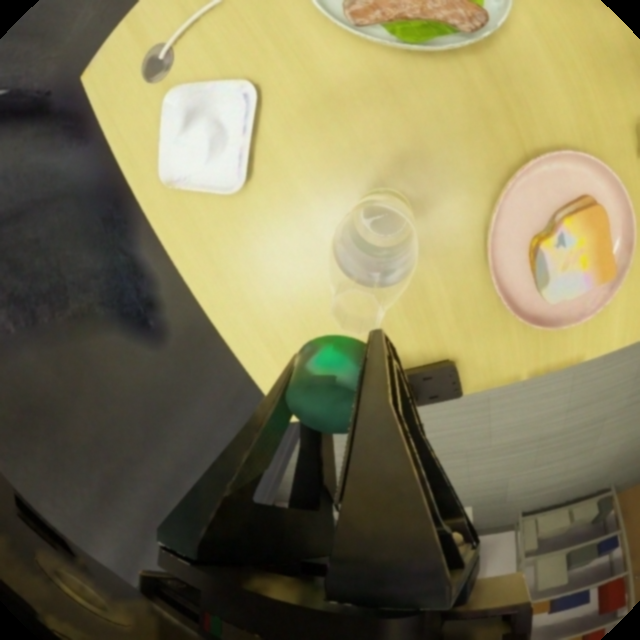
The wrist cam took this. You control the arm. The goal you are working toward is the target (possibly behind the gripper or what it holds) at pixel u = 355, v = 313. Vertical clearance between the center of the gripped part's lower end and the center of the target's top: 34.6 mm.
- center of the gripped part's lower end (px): [339, 369]
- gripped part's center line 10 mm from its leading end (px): [335, 391]
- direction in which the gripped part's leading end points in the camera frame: [0.18, -0.60, 0.78]
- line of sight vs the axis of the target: 32.2°
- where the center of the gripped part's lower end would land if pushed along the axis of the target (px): [355, 318]
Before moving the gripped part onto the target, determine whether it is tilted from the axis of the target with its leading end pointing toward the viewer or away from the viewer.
toward
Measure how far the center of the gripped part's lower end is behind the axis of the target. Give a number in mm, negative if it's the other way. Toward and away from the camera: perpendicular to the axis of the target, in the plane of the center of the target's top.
2.4
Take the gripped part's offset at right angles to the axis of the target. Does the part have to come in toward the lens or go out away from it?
in
